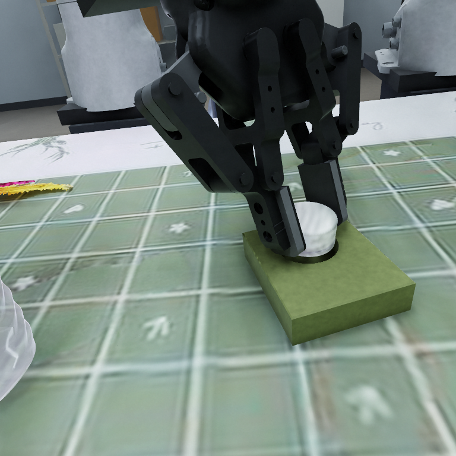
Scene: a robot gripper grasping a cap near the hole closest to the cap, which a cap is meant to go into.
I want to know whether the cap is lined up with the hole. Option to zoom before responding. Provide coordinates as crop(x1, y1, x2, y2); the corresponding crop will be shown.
crop(250, 190, 380, 320)
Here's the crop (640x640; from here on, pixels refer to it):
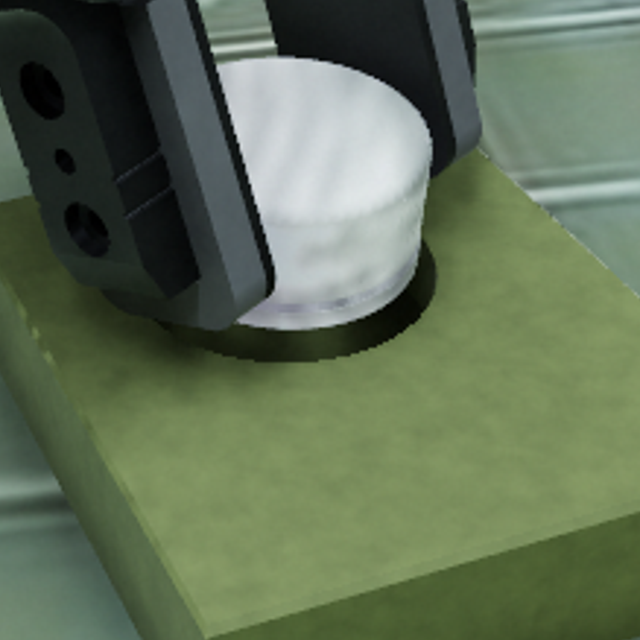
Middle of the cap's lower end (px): (279, 241)
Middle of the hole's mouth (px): (281, 268)
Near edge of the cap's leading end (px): (278, 330)
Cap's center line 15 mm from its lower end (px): (287, 136)
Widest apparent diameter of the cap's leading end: 275 px
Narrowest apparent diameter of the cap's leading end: 167 px
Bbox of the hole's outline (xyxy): [130, 187, 436, 362]
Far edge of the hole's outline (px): (281, 186)
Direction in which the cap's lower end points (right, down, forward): [0.06, 0.80, 0.60]
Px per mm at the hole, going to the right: 8.7
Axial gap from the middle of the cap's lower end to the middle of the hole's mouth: 4.0 mm
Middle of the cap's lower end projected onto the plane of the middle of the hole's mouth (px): (279, 269)
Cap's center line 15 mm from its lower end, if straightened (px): (279, 131)
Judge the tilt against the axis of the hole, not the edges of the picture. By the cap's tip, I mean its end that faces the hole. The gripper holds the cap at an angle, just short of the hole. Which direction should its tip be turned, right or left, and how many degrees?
Right, 3.5 degrees
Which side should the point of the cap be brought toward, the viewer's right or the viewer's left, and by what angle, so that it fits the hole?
The viewer's right, 3.5°
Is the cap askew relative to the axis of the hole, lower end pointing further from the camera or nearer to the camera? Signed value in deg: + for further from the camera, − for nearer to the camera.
3.6
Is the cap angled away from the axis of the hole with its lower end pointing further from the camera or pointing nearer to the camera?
Further
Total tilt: 5.0°
